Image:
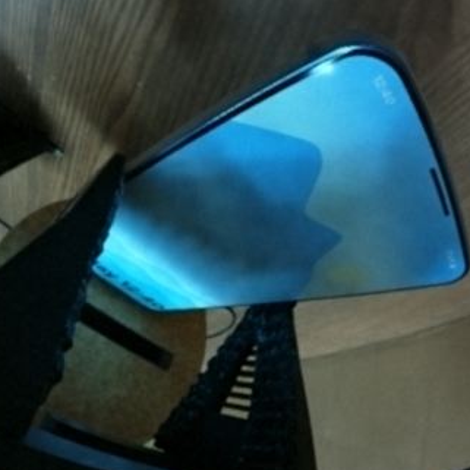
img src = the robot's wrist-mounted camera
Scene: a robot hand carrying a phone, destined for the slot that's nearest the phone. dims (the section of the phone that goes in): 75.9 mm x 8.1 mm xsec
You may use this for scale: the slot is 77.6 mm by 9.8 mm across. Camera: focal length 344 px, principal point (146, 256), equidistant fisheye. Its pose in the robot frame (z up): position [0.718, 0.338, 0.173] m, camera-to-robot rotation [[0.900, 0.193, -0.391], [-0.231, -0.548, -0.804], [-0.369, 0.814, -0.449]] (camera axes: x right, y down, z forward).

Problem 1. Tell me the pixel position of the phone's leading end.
(102, 270)

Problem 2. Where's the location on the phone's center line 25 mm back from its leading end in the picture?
(126, 263)

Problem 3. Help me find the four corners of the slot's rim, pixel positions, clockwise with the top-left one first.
(54, 282), (164, 350), (158, 365), (45, 298)

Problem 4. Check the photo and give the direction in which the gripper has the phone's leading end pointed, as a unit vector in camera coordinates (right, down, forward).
[-0.56, 0.16, 0.82]

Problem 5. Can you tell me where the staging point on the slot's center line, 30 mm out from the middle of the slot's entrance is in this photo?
(142, 327)

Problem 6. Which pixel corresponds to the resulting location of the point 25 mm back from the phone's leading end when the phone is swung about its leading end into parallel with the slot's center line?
(127, 262)

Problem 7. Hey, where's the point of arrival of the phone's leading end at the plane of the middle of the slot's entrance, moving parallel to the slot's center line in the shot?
(100, 271)

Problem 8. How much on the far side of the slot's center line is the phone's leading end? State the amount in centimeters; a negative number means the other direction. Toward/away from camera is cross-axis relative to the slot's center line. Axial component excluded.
-0.07

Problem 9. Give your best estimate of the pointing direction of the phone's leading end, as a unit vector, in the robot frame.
[-0.79, -0.61, -0.03]

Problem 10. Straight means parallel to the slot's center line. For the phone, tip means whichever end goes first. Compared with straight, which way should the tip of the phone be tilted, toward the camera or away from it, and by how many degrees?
Toward the camera, 1.7°

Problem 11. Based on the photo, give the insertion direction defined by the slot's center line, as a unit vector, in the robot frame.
[-0.80, -0.60, 0.00]

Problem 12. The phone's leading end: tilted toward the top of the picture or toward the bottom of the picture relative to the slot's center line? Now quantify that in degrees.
1.1 deg up

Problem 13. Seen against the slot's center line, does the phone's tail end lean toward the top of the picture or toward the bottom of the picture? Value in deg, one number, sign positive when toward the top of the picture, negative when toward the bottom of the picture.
-1.1
